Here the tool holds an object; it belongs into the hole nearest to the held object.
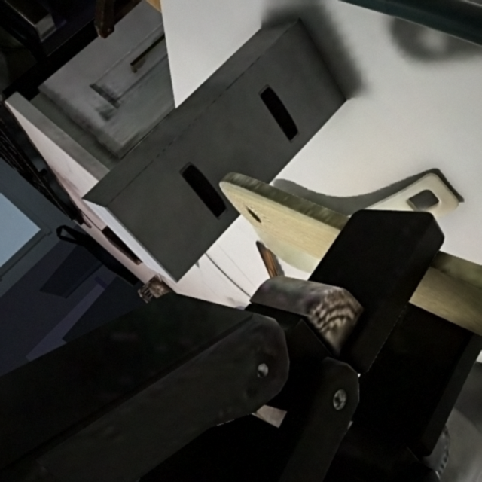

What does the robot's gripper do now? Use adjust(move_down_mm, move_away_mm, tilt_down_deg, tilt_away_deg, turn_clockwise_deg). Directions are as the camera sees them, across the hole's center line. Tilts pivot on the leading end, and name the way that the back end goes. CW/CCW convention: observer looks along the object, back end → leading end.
adjust(0.3, 2.7, -5, 4, 0)
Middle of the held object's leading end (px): (233, 195)
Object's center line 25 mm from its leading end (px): (264, 207)
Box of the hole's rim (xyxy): [182, 165, 225, 216]
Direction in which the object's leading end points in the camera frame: [-0.44, -0.25, 0.86]
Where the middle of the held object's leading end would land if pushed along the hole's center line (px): (200, 189)
